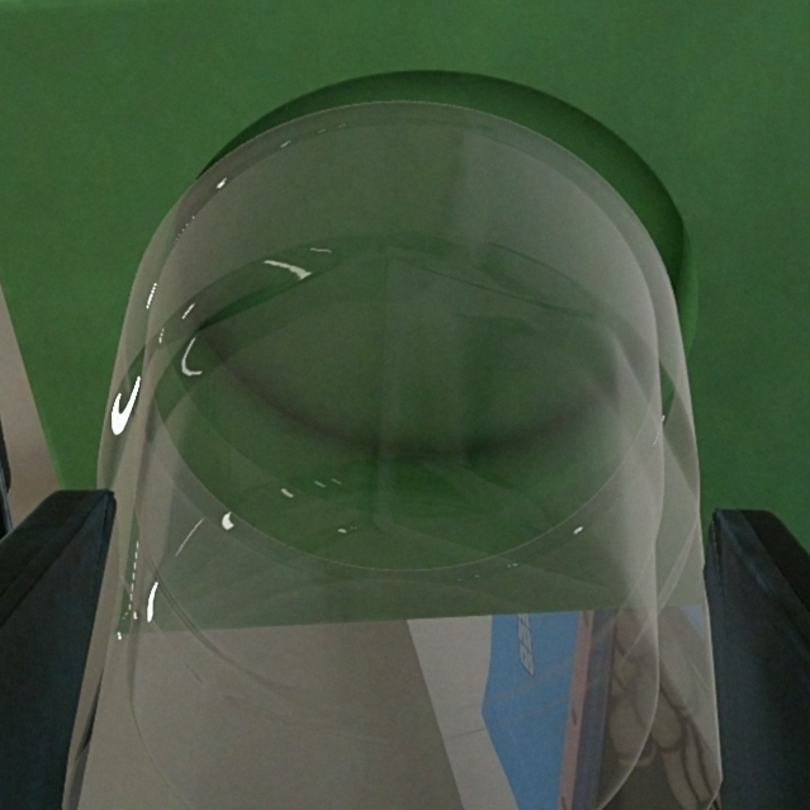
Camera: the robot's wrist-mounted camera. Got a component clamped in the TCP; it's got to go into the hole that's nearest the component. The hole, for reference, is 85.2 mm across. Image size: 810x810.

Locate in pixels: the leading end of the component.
(401, 359)

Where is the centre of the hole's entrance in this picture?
(427, 315)

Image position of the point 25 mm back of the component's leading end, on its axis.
(399, 447)

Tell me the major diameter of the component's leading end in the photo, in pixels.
549

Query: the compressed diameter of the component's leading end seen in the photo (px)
481

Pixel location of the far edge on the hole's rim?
(420, 517)

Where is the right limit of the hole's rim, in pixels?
(696, 323)

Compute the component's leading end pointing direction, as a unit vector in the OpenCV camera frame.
[0.02, -0.45, 0.89]

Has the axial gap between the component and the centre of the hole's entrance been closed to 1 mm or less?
no

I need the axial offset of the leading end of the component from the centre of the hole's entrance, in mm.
11.2

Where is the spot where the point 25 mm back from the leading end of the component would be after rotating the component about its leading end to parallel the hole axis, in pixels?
(397, 465)

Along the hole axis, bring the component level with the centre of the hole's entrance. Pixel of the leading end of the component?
(403, 318)

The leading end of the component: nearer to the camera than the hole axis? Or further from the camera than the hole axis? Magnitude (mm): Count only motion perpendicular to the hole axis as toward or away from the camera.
0.6 mm further

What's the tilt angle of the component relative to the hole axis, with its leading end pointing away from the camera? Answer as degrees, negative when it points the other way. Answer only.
+7.0

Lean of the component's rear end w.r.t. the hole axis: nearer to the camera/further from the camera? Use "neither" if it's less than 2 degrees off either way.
nearer

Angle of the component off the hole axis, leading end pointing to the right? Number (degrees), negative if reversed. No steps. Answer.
-0.3
